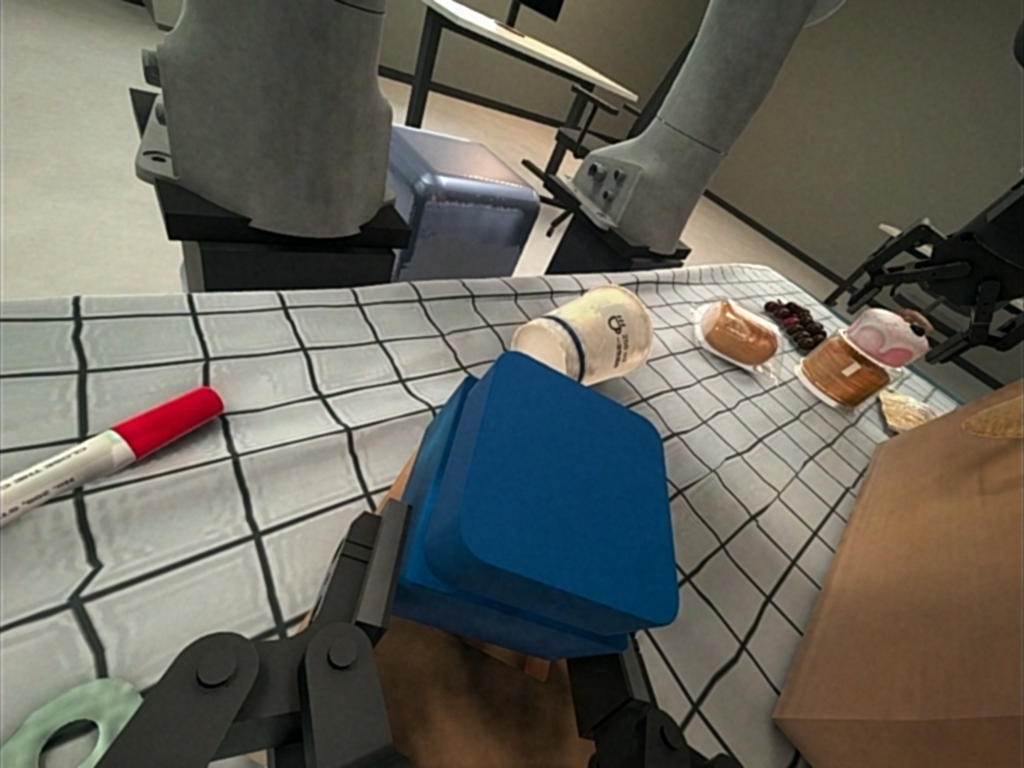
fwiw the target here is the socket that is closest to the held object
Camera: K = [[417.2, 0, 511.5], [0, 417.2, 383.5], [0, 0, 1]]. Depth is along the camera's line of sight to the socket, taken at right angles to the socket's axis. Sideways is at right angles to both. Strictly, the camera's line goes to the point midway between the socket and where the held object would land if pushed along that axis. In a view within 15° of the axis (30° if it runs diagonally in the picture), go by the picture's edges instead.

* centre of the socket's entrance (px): (489, 550)
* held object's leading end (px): (484, 533)
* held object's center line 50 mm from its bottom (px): (567, 481)
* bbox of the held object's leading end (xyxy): [362, 424, 564, 662]
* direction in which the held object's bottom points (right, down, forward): [-0.49, 0.52, 0.70]
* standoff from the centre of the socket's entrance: 15.7 mm
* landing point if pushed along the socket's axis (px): (470, 552)
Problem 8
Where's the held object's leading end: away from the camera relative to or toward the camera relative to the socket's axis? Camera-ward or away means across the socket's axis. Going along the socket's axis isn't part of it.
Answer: toward
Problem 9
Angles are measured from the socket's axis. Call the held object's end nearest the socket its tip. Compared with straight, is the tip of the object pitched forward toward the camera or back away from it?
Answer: The tip is pitched back away from the camera.
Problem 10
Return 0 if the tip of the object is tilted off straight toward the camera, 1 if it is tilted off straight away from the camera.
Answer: 1
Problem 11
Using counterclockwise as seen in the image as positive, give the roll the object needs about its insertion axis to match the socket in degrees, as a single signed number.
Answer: -12
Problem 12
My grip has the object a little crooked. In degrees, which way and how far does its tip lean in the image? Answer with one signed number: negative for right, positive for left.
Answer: 12°
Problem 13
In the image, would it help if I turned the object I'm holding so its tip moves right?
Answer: Yes
